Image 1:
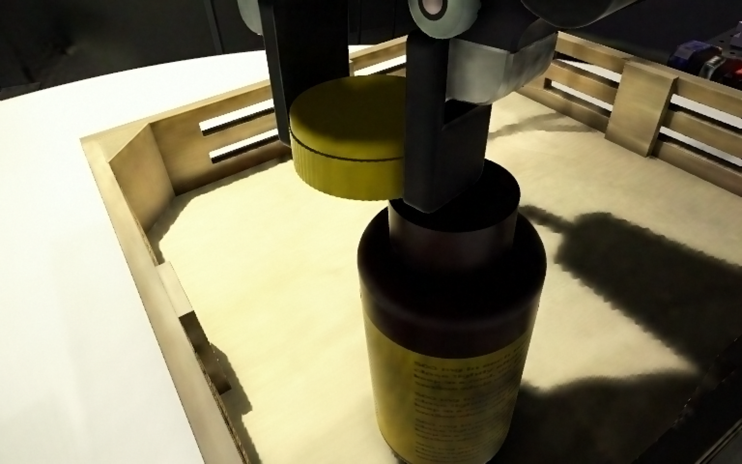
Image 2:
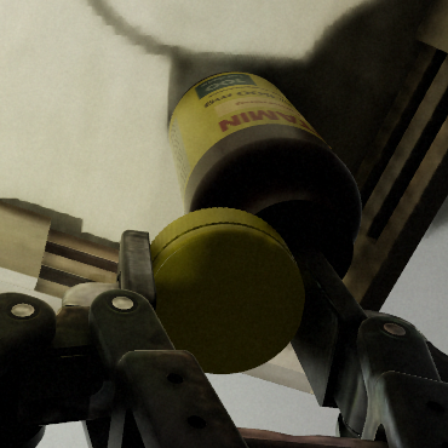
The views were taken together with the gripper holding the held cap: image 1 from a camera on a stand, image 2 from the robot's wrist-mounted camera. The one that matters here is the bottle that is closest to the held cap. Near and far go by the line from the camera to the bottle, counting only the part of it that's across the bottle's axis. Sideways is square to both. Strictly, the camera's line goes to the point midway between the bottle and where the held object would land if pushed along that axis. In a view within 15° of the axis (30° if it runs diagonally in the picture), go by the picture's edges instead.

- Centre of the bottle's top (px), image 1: (452, 188)
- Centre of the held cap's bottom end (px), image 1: (373, 157)
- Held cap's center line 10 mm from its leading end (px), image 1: (372, 120)
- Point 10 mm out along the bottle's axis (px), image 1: (454, 154)
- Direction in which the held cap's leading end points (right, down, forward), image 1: [0.02, 0.79, 0.61]
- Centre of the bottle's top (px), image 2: (292, 254)
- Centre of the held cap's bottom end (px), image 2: (216, 278)
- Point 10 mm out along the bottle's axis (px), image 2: (302, 274)
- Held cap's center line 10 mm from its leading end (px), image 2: (221, 297)
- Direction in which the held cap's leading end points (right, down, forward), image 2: [0.02, -0.28, 0.96]
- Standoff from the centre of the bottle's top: 4.7 mm
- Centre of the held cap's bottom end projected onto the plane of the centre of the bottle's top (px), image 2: (213, 269)
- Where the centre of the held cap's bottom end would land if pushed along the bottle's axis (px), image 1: (374, 172)

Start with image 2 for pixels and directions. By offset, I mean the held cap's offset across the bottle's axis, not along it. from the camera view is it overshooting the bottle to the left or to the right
to the left

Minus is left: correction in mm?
20.8 mm

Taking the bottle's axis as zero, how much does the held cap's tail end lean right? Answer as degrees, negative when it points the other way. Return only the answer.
1.6

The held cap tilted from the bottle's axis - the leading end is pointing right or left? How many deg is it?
1.6° left

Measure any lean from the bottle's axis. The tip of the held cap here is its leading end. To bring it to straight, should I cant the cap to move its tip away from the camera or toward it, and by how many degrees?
Tip toward the camera, 4.3°
